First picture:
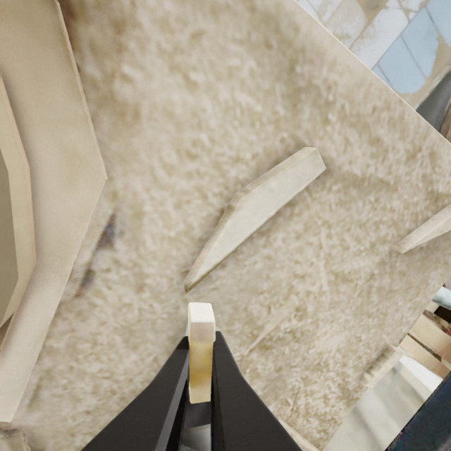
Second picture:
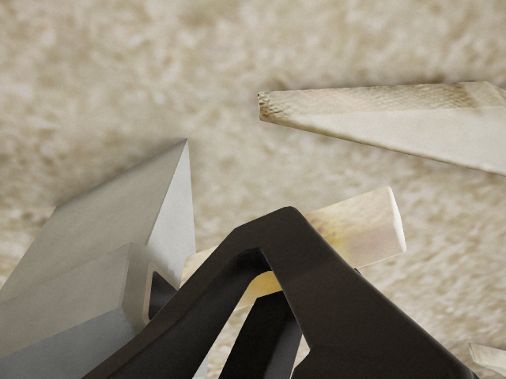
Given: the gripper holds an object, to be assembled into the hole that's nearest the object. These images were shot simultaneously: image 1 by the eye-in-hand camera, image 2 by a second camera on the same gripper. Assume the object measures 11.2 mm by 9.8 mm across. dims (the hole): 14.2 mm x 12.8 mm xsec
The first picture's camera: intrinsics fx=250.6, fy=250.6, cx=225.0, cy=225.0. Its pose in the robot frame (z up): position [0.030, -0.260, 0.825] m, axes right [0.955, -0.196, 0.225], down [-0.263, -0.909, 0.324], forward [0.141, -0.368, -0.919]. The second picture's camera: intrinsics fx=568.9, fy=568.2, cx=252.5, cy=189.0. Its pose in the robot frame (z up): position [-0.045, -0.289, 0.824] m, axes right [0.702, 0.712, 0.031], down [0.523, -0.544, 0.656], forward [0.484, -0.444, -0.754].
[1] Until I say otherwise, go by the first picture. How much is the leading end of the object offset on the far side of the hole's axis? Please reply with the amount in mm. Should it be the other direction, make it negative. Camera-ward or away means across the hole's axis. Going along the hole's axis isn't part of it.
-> +4.1
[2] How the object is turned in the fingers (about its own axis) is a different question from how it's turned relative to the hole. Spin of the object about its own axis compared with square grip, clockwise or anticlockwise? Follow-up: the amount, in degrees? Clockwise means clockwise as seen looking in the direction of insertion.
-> Anticlockwise, 9.2°
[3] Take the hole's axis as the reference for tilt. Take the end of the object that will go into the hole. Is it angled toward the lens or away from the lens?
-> Away from the lens
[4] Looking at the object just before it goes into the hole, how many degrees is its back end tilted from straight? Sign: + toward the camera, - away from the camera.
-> +5.9°
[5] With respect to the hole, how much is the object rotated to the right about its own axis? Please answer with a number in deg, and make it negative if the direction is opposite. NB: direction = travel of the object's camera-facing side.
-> -2.2
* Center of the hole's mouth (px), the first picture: [201, 409]
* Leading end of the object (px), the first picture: [201, 391]
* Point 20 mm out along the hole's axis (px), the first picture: [201, 374]
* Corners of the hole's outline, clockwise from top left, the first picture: [183, 398], [214, 392], [220, 421], [185, 429]
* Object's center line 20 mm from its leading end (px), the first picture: [201, 360]
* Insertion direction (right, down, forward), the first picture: [-0.04, 0.95, 0.32]
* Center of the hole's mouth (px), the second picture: [170, 310]
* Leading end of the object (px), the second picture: [193, 289]
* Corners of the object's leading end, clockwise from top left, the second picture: [182, 256], [211, 285], [205, 321], [174, 292]
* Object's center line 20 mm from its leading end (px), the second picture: [273, 261]
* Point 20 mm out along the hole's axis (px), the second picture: [251, 276]
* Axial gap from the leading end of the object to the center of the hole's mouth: 5.2 mm
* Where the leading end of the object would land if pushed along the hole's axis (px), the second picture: [174, 297]
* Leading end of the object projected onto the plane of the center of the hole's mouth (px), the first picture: [201, 400]
